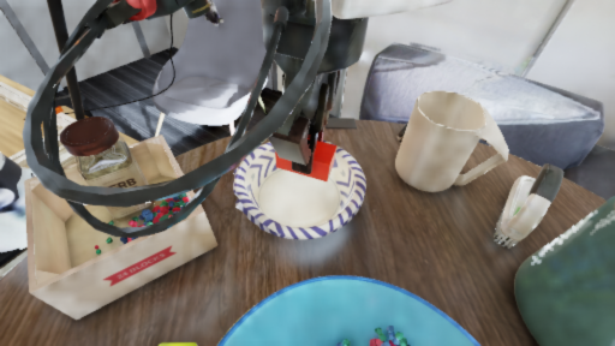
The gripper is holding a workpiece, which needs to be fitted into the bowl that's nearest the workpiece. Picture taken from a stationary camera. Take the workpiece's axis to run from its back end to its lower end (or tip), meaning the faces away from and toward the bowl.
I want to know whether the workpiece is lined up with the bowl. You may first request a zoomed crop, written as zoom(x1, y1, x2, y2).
zoom(200, 90, 430, 320)
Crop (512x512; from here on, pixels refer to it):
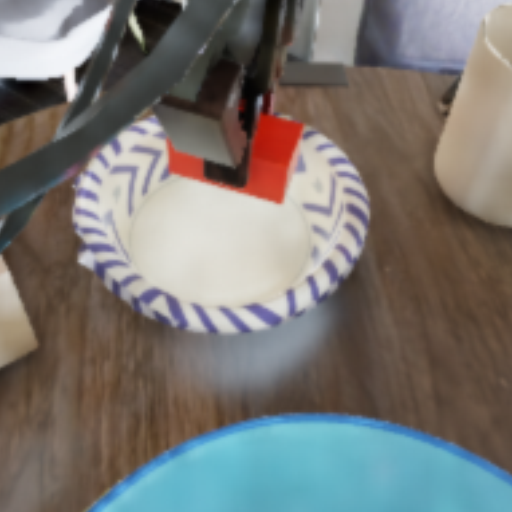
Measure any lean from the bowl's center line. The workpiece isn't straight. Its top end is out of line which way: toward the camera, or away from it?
toward
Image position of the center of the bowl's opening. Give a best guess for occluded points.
(224, 195)
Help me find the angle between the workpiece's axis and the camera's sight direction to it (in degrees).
41.0°
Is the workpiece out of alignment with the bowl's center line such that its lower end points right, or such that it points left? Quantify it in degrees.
Left, 0.9°
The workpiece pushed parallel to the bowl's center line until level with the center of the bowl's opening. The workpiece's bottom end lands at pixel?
(233, 182)
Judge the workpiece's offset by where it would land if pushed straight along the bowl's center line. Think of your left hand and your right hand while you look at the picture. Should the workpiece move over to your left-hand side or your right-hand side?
It should move over to the left-hand side.
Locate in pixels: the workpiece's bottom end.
(233, 168)
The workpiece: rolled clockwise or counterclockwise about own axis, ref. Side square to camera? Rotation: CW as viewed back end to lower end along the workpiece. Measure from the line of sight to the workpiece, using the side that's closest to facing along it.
Clockwise
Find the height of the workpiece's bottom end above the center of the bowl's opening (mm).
10 mm
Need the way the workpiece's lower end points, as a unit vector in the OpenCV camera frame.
[-0.05, 0.63, 0.77]
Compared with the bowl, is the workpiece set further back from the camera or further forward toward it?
Further back
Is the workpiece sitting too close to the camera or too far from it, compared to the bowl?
Too far
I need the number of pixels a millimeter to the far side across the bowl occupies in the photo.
1.4
